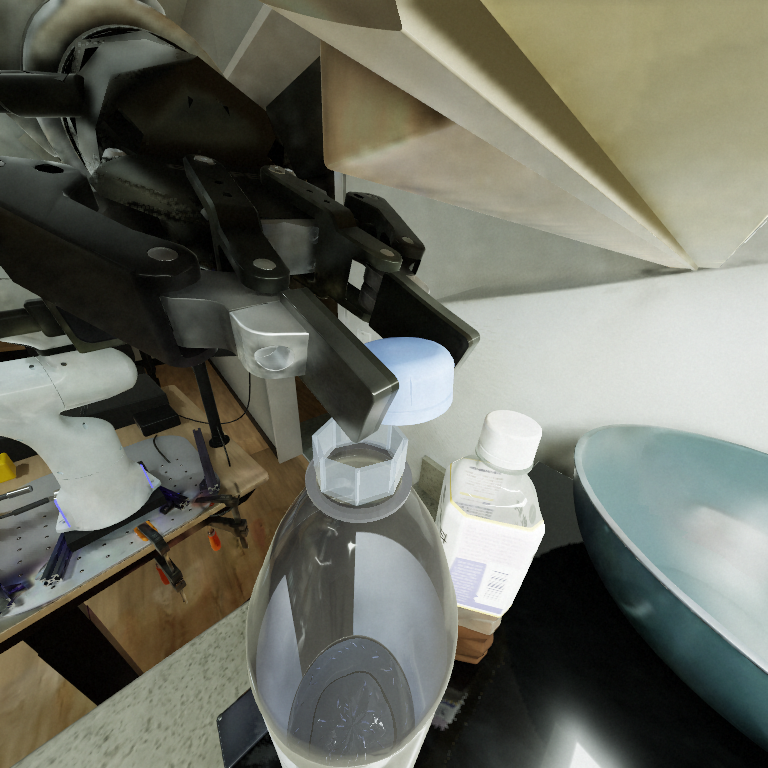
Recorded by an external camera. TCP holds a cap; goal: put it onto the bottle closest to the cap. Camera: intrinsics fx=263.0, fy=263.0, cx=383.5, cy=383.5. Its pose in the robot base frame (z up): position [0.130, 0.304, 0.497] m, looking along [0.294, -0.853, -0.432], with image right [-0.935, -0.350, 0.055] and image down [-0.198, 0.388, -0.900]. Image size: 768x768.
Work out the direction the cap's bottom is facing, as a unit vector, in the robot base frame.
[-0.10, -0.05, -0.99]
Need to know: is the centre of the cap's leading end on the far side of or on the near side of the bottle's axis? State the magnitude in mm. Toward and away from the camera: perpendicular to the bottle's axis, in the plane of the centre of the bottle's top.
11.4 mm to the far side
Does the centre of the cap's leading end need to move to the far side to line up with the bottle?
no
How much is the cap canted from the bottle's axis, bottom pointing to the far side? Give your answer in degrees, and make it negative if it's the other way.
1
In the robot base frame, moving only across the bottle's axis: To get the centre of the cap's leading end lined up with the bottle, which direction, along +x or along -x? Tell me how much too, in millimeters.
6.1 mm +x
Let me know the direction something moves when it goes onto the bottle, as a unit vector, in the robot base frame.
[0.00, 0.00, -1.00]
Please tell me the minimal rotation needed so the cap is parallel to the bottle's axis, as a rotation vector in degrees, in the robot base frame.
[3, -6, 0]
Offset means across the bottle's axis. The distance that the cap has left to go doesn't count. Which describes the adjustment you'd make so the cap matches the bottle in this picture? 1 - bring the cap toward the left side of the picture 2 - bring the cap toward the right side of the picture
1
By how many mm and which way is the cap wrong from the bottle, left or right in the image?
10.5 mm right
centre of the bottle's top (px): [360, 437]
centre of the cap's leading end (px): [398, 395]
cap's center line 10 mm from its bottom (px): [397, 365]
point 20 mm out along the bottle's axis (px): [362, 372]
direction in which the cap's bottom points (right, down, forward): [0.06, 0.90, 0.44]
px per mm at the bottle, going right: 3.5
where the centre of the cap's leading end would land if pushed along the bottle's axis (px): [397, 417]
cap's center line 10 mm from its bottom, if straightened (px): [401, 365]
